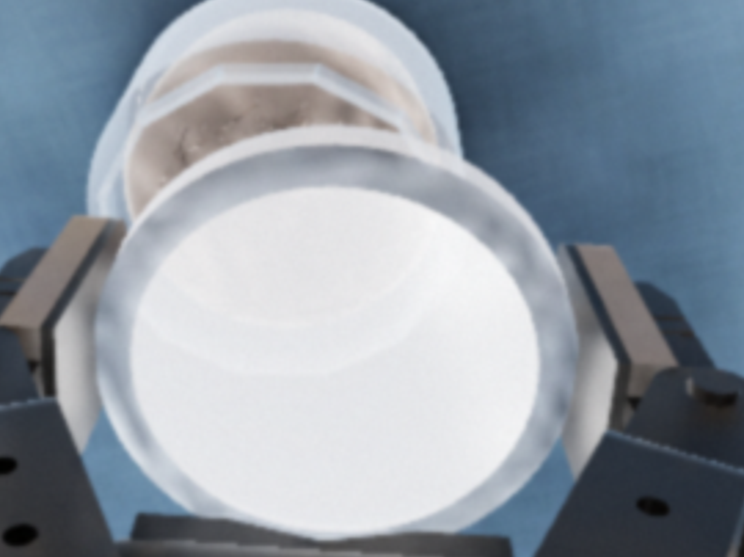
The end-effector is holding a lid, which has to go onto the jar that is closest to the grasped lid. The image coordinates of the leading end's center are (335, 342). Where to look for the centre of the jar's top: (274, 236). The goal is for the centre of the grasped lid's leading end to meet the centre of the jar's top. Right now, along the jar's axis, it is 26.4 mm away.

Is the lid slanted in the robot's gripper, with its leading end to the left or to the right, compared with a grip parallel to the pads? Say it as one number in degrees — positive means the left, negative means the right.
0
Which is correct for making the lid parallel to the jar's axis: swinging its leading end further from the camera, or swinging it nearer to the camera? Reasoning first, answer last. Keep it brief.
Leading end at (335, 342)
10 mm back along its center line: (332, 386)
If it were straight, that would be at (331, 390)
The difference has a component of 4.7 px nearer to the camera
At about 6.36 px/mm, that's 4.7 / 6.36 = 0.7 mm
Its rear end leans asin(0.7 / 10) = 4° that way, so its leading end points further from the camera
Final answer: nearer
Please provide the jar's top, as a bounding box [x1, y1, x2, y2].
[96, 72, 451, 376]
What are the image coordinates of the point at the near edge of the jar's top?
(291, 69)
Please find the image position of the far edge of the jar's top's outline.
(260, 378)
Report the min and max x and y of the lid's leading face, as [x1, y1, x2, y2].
[104, 126, 569, 524]
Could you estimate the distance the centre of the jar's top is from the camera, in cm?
17.0 cm
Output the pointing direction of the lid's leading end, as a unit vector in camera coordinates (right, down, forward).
[0.05, -0.42, 0.91]
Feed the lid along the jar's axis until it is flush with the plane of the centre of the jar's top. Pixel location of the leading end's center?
(341, 240)
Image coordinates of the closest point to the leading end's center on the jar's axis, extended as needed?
(257, 338)
